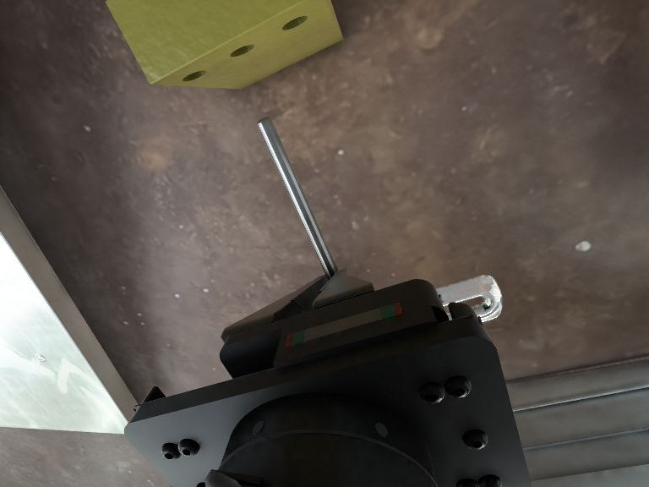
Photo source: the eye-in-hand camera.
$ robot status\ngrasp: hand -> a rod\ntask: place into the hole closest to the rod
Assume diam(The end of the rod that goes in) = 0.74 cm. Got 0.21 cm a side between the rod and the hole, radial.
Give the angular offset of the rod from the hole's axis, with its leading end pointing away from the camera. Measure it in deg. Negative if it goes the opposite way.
0
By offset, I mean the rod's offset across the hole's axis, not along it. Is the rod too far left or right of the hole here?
left
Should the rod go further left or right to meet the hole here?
right
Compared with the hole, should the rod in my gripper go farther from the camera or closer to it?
It should go farther from the camera.
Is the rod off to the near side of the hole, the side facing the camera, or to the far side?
near
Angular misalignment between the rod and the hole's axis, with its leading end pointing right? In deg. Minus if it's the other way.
-1
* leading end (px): (262, 118)
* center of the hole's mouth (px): (242, 50)
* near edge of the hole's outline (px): (241, 47)
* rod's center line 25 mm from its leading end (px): (285, 170)
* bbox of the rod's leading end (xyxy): [255, 115, 269, 122]
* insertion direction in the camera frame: [-0.37, -0.86, -0.35]
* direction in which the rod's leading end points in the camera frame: [-0.38, -0.86, -0.35]
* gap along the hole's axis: 28 mm
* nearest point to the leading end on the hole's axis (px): (270, 115)
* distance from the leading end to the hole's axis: 5 mm
